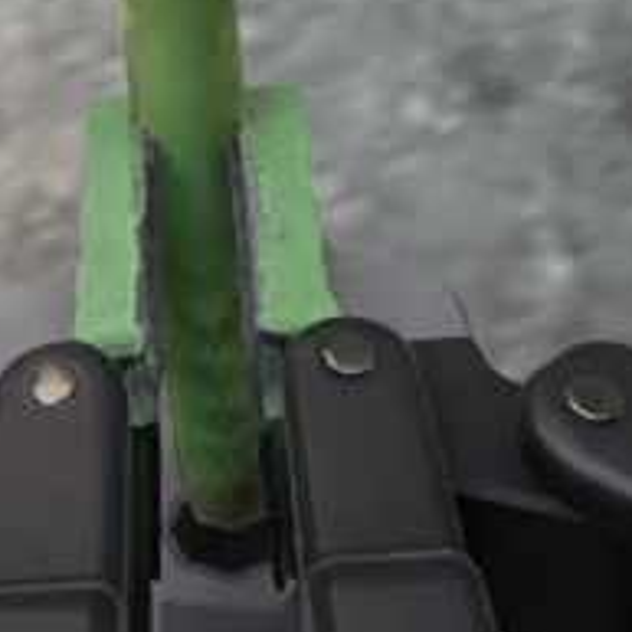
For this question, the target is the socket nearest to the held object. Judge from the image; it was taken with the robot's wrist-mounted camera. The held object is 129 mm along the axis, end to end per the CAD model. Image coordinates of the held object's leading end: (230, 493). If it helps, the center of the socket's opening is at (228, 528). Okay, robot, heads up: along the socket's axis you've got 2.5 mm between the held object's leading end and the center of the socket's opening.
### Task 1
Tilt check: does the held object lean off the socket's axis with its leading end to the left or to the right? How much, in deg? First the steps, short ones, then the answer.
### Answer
Leading end at (230, 493)
50 mm back along its center line: (198, 184)
If it were straight, that would be at (229, 134)
The difference has a component of 30.5 px to the left
At about 8.27 px/mm, that's 30.5 / 8.27 = 3.7 mm
Its rear end leans asin(3.7 / 50) = 4° that way, so its leading end points to the right
Final answer: 4° right
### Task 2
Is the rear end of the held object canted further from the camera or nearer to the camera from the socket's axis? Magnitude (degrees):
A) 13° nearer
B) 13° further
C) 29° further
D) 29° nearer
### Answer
A
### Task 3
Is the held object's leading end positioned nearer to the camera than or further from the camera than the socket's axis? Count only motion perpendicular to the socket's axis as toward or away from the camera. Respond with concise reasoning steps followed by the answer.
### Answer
Leading end at (230, 493), socket at (228, 528)
Gap along the axis ≈ 2.5 mm
Pushed straight in, it lands at (230, 510)
Its miss has a component of 17.8 px further from the camera
Scale that way ≈ 5.57 px/mm
Offset = 17.8 / 5.57 = 3.2 mm
Final answer: Further
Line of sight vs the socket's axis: 51°
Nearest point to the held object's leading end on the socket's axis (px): (228, 511)
